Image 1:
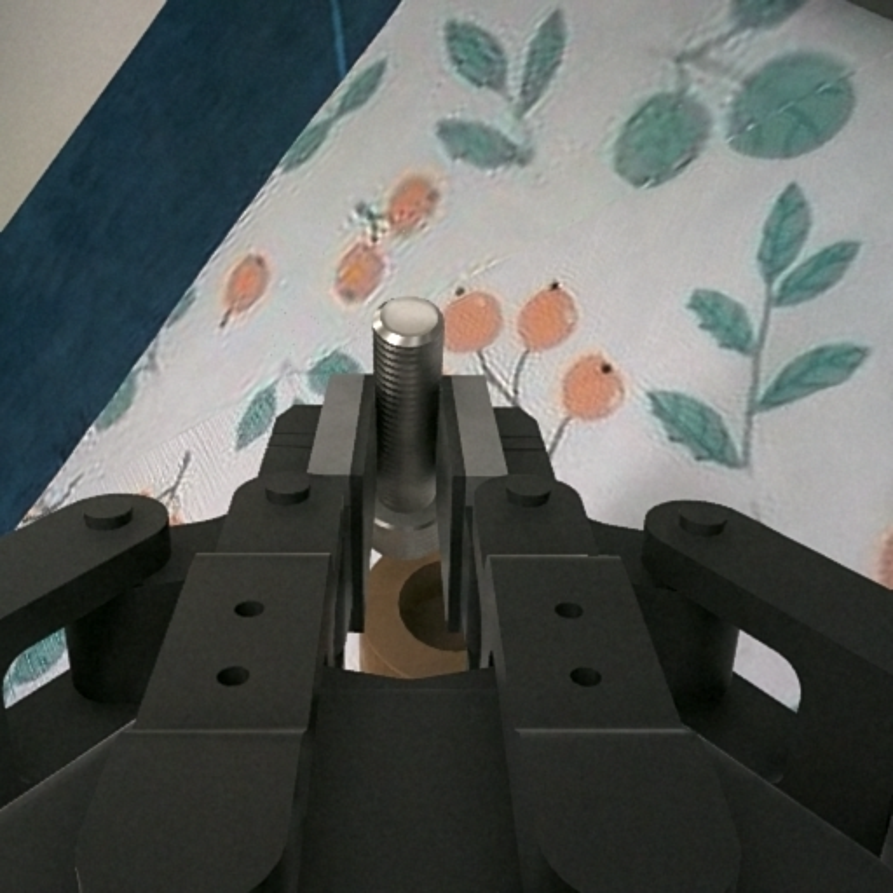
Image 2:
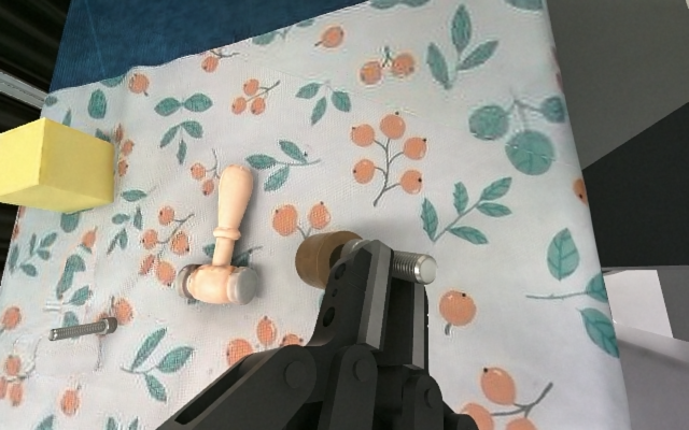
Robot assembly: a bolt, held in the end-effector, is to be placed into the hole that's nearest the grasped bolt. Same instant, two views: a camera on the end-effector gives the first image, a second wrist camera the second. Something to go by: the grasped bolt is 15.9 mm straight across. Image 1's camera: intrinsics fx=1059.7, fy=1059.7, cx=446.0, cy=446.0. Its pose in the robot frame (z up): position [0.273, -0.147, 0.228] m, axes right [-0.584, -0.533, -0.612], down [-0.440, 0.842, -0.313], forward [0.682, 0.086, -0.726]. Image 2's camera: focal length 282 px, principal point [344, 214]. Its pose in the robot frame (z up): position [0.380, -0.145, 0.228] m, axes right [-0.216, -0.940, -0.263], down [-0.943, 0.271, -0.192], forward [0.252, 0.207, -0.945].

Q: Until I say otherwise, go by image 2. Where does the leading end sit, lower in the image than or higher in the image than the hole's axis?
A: higher

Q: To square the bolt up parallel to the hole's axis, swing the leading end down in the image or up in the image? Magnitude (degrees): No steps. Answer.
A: down, 4 degrees

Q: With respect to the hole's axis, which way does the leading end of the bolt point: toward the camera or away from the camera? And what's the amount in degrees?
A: away, 3 degrees

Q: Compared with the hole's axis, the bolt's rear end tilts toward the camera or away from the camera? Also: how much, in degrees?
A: toward, 3 degrees

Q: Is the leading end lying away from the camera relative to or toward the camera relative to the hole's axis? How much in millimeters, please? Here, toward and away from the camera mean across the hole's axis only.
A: toward, 9 mm

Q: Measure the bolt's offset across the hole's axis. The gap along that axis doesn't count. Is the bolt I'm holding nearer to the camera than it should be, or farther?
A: It's nearer than it should be.
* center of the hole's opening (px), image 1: [453, 603]
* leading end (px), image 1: [405, 523]
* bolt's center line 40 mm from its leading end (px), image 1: [407, 364]
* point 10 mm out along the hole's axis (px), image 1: [456, 572]
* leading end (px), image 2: [354, 255]
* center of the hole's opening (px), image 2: [345, 262]
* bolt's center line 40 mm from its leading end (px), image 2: [409, 266]
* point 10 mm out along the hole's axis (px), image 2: [355, 263]
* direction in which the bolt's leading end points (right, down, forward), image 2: [-0.44, 0.04, 0.90]
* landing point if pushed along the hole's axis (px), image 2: [332, 254]
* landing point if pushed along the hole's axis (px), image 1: [402, 604]
